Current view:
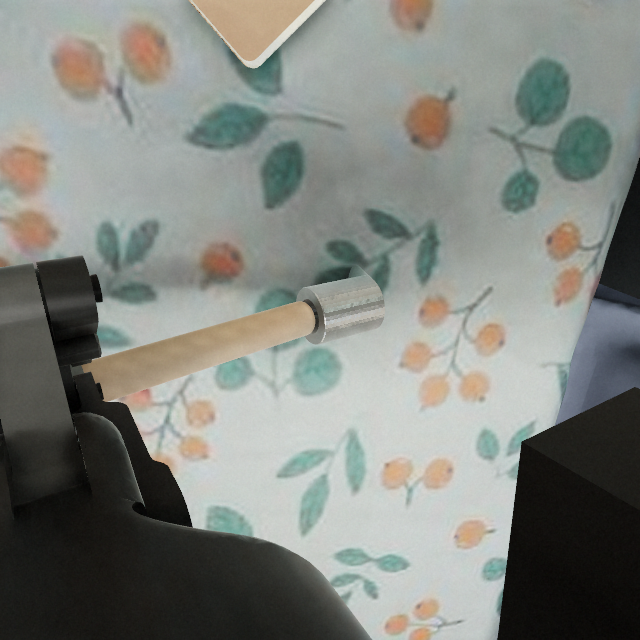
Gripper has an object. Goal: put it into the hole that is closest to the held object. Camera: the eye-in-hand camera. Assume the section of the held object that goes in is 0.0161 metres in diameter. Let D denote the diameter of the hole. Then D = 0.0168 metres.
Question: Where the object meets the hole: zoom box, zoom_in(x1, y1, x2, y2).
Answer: zoom_in(190, 250, 340, 400)
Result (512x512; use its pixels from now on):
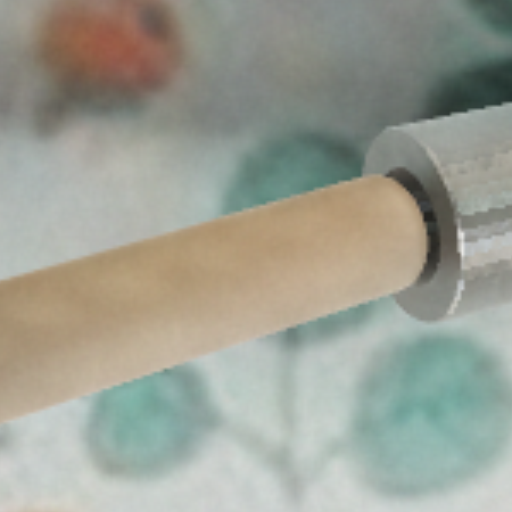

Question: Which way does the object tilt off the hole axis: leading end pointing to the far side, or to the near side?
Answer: far side

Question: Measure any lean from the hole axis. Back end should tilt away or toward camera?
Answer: away

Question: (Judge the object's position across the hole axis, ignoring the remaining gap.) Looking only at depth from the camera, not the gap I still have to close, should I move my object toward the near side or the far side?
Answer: Toward the far side.

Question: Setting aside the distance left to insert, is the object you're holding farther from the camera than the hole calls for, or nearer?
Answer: Nearer

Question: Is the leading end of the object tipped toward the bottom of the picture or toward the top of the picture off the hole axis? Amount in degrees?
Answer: up, 3.3 degrees

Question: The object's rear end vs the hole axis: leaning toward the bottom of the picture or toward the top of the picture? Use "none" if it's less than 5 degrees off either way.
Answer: none

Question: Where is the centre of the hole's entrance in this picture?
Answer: (408, 226)

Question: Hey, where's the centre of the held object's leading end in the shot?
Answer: (407, 225)

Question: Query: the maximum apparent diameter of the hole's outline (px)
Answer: 120 px

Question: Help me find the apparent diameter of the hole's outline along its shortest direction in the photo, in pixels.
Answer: 55 px

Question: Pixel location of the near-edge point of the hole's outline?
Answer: (436, 220)

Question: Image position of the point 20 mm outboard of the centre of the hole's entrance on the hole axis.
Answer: (279, 257)

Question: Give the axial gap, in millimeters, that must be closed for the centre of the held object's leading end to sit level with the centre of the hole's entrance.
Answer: 2 mm

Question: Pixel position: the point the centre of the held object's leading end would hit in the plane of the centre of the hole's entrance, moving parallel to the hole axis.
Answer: (421, 222)

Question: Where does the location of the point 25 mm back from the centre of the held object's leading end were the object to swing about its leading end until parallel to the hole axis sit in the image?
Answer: (241, 264)
